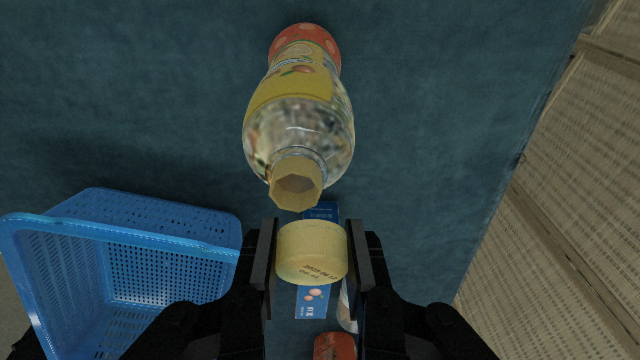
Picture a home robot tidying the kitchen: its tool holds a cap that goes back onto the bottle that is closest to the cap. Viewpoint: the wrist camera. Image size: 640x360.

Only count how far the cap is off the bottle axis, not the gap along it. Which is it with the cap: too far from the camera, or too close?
Too far from the camera, 9.1 mm.
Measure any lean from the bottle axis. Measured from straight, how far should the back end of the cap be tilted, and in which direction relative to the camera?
15°, toward the camera
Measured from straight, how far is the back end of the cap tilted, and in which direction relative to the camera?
15°, away from the camera
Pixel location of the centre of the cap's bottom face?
(311, 236)
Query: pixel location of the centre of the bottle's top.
(295, 192)
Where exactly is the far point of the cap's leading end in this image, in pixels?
(310, 252)
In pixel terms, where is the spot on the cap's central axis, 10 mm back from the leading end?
(311, 258)
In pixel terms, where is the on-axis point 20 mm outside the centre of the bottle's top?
(293, 223)
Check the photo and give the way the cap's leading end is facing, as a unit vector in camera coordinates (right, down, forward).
[-0.01, -0.79, 0.62]
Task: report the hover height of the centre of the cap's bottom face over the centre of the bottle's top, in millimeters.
19.1
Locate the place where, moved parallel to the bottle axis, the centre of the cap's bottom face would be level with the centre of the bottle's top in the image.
(312, 207)
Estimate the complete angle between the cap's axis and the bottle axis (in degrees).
15
